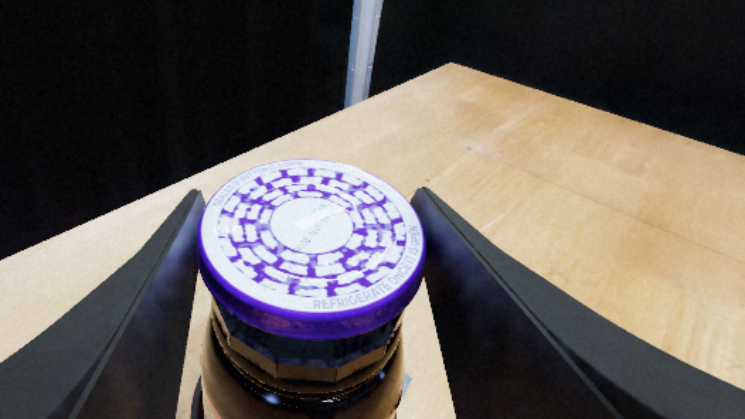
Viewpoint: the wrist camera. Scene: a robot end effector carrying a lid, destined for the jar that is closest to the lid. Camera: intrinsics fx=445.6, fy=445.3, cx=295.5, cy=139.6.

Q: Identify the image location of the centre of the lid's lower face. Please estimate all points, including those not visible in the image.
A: (310, 241)

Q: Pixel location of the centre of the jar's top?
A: (309, 278)

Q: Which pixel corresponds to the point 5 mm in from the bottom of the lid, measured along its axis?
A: (311, 228)

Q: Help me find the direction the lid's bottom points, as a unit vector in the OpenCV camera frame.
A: [-0.03, 0.85, 0.52]

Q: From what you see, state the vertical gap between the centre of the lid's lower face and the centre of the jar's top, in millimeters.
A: 15.2 mm

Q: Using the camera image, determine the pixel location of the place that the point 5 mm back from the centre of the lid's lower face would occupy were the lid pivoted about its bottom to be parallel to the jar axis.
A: (311, 228)

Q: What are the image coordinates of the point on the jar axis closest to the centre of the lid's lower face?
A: (312, 242)

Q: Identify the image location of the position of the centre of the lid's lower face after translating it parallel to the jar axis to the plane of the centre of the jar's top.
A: (307, 277)

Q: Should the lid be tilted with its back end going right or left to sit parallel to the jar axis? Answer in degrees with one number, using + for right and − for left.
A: 1

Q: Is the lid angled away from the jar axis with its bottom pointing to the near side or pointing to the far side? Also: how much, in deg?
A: far side, 1°

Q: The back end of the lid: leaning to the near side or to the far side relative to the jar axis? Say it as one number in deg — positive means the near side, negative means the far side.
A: 1

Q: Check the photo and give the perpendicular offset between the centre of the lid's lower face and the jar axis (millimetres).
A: 0.8 mm
